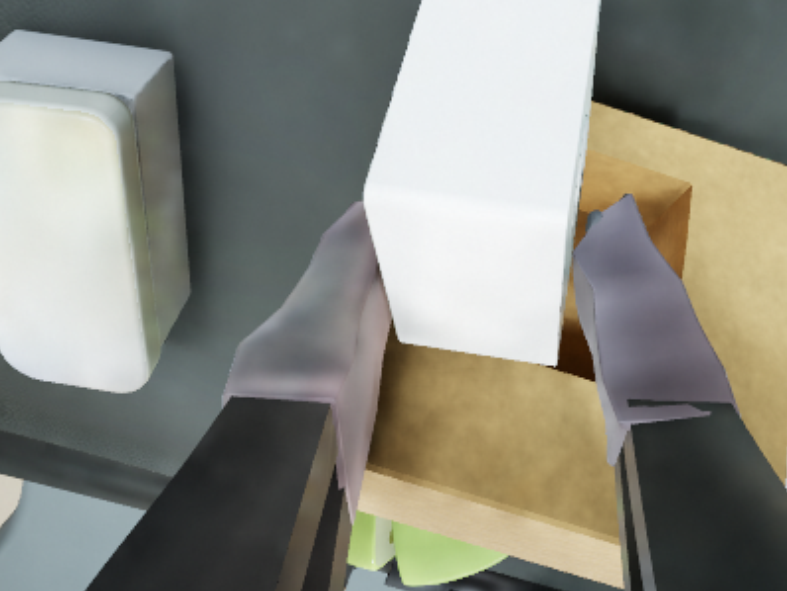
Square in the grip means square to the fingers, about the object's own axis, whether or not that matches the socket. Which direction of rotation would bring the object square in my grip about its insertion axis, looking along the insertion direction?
Counterclockwise
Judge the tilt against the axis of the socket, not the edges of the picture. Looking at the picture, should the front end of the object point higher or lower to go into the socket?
higher
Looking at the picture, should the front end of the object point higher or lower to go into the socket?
higher
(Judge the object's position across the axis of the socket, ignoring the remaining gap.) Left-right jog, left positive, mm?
-21.0 mm
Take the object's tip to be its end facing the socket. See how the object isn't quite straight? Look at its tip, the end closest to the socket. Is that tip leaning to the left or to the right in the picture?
Right
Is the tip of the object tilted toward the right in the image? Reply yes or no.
yes
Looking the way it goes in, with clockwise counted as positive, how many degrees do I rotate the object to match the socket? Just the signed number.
+3
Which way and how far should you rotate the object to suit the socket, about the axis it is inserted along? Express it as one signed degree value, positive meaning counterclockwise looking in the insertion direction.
-3°
